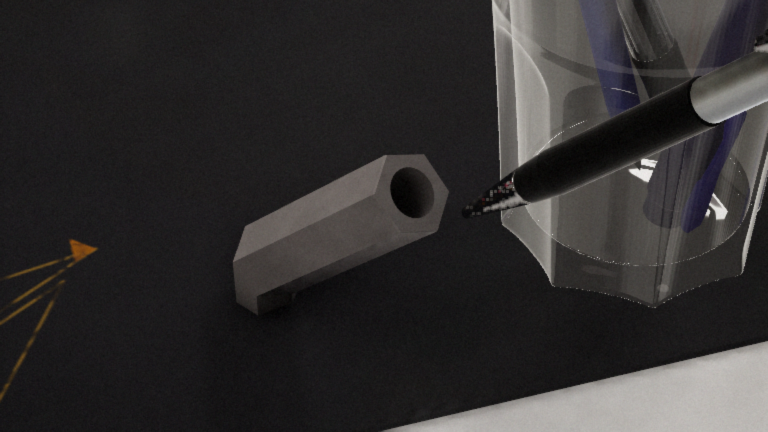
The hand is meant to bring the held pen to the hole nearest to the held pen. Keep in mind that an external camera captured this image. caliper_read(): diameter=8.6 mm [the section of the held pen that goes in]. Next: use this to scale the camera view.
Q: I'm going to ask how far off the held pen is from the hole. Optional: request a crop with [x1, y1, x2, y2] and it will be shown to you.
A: [350, 100, 600, 350]
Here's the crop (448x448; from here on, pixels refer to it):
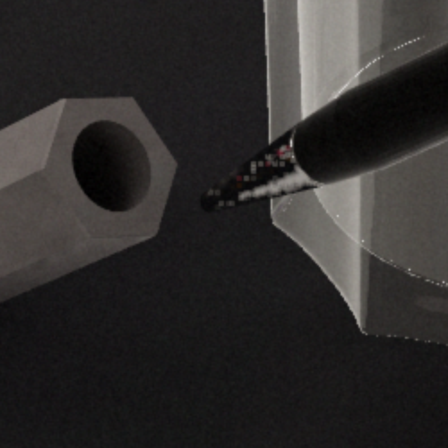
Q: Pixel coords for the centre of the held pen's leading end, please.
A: [207, 203]
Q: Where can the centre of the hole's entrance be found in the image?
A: [111, 166]
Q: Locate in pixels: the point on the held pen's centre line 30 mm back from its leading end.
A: [381, 122]
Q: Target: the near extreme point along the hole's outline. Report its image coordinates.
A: [77, 181]
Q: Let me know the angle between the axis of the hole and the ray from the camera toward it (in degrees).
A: 38°
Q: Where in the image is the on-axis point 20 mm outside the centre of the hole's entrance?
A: [217, 116]
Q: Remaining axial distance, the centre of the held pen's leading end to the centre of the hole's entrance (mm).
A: 16.6 mm
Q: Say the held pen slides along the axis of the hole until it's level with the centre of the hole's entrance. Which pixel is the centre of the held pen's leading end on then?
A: [119, 241]
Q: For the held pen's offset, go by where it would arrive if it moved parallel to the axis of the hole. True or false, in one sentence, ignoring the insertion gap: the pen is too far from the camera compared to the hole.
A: False, it is not too far from the camera.
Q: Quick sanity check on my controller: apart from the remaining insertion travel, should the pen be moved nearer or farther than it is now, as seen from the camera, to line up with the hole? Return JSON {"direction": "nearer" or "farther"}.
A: {"direction": "farther"}
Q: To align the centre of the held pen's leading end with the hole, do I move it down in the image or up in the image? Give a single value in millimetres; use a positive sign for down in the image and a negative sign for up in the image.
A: -7.9
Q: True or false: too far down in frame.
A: True
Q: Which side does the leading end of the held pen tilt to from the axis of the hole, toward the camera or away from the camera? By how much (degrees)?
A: 0°
